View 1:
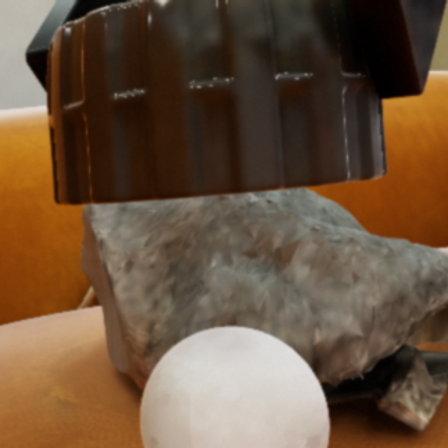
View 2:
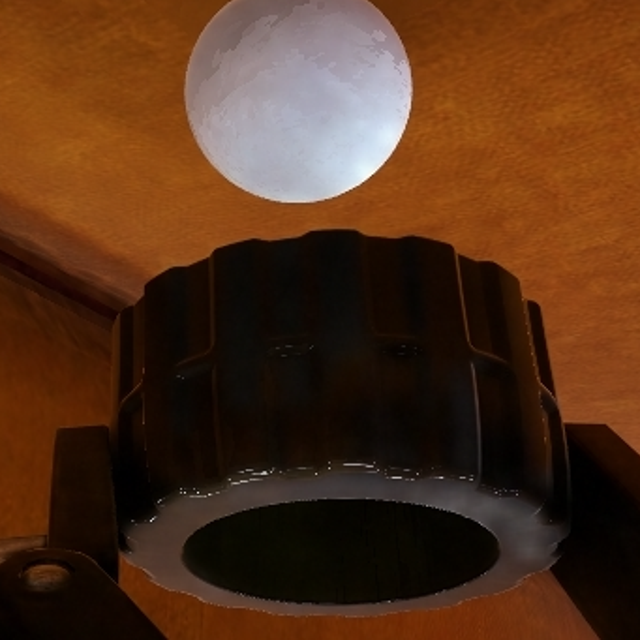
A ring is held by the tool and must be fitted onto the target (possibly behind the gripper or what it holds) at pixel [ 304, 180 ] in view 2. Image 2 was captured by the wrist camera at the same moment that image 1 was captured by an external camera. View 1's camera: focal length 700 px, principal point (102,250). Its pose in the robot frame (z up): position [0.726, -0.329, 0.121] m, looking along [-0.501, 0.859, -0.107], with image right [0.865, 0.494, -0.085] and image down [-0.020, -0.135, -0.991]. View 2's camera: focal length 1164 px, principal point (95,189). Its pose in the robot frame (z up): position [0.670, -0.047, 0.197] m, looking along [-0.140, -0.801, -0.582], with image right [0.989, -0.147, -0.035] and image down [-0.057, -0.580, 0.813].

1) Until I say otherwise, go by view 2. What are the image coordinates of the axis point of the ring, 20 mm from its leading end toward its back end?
(330,472)

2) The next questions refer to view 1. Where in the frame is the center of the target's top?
(226,330)

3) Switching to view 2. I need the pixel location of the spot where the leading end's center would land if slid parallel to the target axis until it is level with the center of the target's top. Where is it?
(307,189)

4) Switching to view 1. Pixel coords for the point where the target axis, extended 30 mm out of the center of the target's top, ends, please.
(216,179)

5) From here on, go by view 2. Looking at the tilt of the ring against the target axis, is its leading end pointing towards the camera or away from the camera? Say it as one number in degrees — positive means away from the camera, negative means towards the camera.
1

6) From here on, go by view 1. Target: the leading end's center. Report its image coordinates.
(215,192)

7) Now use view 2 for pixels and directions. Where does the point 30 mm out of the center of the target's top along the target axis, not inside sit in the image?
(318,348)

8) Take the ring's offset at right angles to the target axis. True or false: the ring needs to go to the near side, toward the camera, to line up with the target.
True

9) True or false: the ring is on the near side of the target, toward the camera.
False

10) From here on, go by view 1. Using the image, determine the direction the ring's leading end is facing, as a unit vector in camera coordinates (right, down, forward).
[0.09, 0.99, 0.09]

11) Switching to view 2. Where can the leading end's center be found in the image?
(320,342)

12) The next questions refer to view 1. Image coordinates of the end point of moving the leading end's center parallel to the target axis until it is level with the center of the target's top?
(224,333)

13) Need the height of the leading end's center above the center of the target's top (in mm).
27.7

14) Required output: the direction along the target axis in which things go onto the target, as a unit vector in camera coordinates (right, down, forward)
[0.09, 0.99, 0.11]

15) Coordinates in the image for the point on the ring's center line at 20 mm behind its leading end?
(207,86)

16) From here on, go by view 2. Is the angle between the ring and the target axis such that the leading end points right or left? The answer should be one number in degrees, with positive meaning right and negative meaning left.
0

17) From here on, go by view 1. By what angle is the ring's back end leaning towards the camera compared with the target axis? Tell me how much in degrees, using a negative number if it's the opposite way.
-1
